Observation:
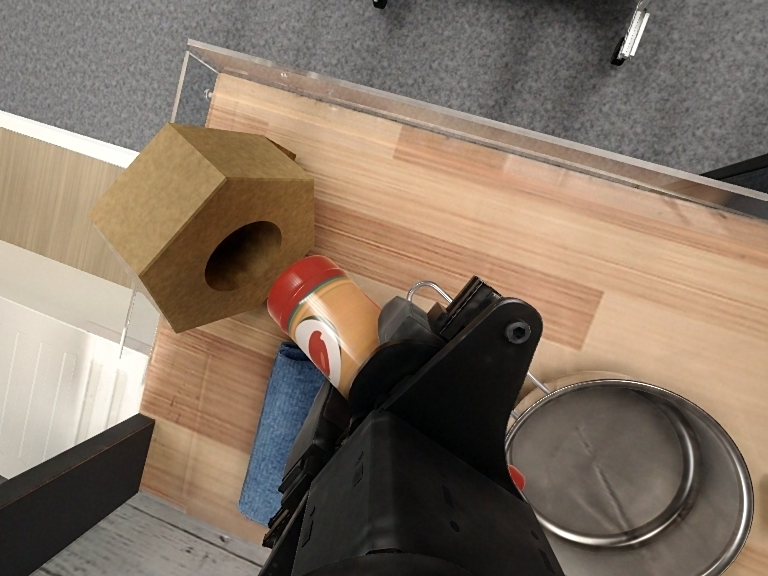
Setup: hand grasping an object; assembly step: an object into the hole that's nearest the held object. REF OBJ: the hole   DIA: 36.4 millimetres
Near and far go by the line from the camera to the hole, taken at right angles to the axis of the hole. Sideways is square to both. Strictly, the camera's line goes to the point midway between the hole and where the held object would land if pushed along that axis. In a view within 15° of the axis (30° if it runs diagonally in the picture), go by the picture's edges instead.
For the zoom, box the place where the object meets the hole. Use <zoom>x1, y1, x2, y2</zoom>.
<zoom>140, 100, 440, 400</zoom>
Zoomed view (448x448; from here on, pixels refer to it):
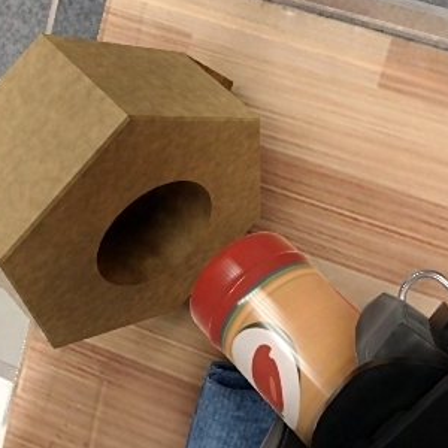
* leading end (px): (236, 274)
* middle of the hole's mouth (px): (158, 235)
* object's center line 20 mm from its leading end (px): (280, 320)
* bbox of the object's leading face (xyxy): [187, 228, 279, 317]
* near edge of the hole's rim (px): (126, 206)
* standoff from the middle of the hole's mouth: 20.4 mm
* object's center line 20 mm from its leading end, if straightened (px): (283, 321)
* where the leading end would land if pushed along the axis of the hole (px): (190, 229)
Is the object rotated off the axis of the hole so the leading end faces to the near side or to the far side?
far side
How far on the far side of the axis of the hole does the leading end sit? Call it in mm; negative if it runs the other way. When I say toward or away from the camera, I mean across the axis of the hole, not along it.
9.2
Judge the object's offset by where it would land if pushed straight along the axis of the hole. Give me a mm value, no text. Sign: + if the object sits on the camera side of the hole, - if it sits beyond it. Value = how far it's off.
-9.2
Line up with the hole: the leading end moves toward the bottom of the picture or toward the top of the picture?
down
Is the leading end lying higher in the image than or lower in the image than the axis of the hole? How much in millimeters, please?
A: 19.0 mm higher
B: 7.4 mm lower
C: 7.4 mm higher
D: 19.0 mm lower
C
